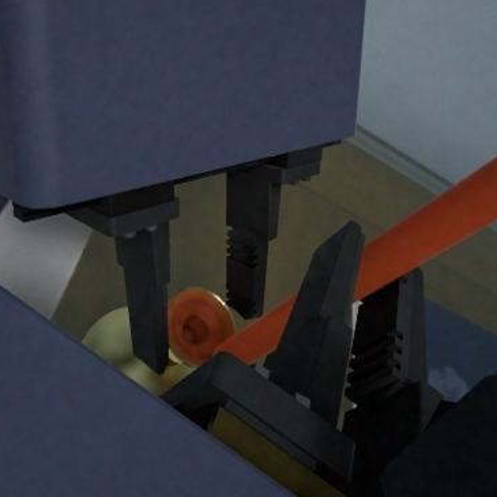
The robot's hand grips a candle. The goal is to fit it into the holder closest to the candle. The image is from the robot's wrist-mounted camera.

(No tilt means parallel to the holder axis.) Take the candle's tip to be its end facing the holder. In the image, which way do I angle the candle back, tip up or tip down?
Tip up
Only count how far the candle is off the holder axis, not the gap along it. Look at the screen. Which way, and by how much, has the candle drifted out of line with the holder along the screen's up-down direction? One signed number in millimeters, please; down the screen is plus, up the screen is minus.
+16.0 mm
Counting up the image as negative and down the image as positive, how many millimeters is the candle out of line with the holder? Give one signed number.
+16.0 mm
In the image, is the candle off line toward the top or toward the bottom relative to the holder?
Toward the bottom
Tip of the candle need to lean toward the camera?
Yes
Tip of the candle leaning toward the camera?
No
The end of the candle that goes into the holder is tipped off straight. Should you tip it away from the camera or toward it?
toward
